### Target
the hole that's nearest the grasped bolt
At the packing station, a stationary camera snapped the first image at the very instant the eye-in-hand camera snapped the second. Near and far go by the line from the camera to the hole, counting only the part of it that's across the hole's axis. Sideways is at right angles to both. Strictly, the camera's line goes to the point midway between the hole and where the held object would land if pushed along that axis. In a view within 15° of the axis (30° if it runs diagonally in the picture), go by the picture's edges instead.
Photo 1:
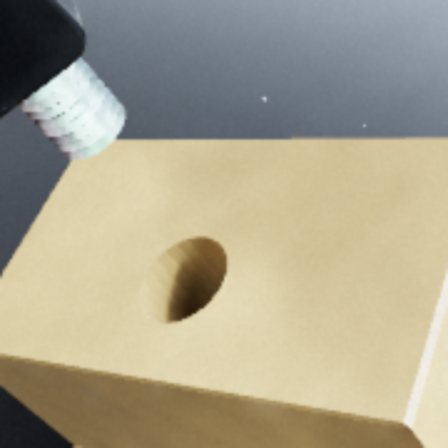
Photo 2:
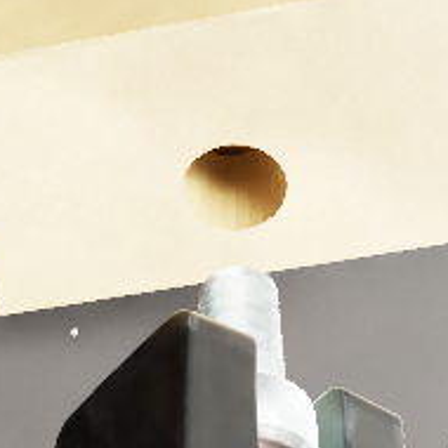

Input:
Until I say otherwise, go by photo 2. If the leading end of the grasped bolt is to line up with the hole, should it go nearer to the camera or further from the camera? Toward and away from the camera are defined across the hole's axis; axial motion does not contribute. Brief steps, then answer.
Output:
Photo 2: leading end at (238, 296), hole at (234, 188)
Photo 1: leading end at (93, 129), hole at (183, 278)
Let g be the gap along the axis, d the offset away from photo 2's camera, and s the offset to the right in photo 2
s ≈ -0.2 mm
In photo 2 it looks 10.3 mm out along the axis: 0.6 g + 0.8 d = 10.3
In photo 1 it looks 17.2 mm out along the axis: 0.74 g - 0.26 d - 0.62 s = 17.2
Solving: g = 21.8 mm, d = -3.5 mm
Answer: Further
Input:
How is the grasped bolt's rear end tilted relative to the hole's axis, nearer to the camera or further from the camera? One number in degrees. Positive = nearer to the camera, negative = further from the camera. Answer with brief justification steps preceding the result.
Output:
Leading end at (238, 296)
10 mm back along its center line: (242, 368)
If it were straight, that would be at (241, 366)
The difference has a component of 2.3 px further from the camera
At about 8.11 px/mm, that's 2.3 / 8.11 = 0.3 mm
Its rear end leans asin(0.3 / 10) = 2° that way, so its leading end points nearer to the camera
Answer: -2
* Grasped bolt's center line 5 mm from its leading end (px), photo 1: (64, 98)
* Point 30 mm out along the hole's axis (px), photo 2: (244, 380)
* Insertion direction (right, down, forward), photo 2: [-0.01, -0.66, 0.75]
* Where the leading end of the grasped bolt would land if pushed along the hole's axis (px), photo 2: (231, 161)
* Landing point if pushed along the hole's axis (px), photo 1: (197, 252)
